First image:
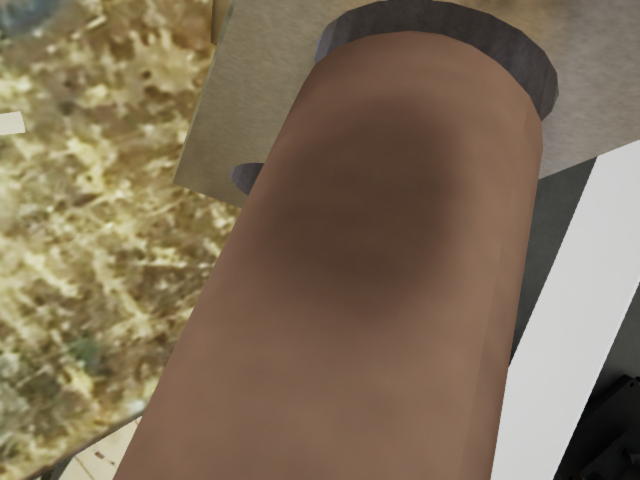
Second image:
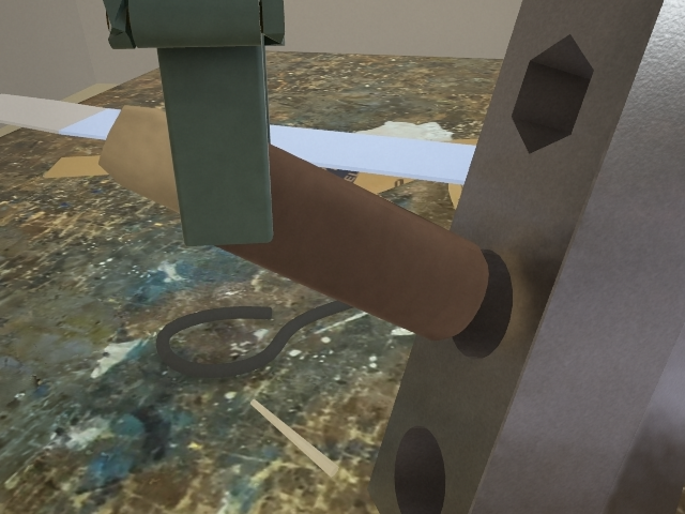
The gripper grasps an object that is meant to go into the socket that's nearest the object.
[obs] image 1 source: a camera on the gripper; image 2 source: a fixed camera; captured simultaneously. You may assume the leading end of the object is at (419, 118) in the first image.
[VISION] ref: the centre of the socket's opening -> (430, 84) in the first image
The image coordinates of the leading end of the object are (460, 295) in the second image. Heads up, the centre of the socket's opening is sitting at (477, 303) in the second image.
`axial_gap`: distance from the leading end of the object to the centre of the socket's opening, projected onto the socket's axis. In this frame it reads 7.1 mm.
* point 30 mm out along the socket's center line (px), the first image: (383, 268)
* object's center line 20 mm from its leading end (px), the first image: (385, 226)
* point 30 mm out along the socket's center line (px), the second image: (398, 293)
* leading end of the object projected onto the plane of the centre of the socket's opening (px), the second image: (477, 297)
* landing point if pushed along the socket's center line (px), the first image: (430, 77)
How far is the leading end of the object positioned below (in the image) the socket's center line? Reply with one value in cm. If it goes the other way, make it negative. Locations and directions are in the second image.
-0.20
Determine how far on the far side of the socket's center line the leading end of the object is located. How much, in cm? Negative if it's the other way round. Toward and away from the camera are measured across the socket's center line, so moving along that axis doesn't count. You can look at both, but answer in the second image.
+0.04
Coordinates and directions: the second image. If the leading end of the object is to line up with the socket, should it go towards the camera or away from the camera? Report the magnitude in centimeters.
0.04 cm towards
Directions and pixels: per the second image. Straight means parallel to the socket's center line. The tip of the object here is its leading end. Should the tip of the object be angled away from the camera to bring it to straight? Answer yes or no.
yes
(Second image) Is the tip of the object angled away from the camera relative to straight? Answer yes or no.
no
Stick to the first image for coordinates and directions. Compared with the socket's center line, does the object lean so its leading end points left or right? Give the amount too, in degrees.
2° right
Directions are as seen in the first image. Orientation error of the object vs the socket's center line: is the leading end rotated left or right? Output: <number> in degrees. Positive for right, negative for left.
+2
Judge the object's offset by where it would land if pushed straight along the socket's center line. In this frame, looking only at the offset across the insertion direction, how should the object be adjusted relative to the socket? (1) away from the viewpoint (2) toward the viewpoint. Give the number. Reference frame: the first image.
1
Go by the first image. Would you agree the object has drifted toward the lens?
Yes
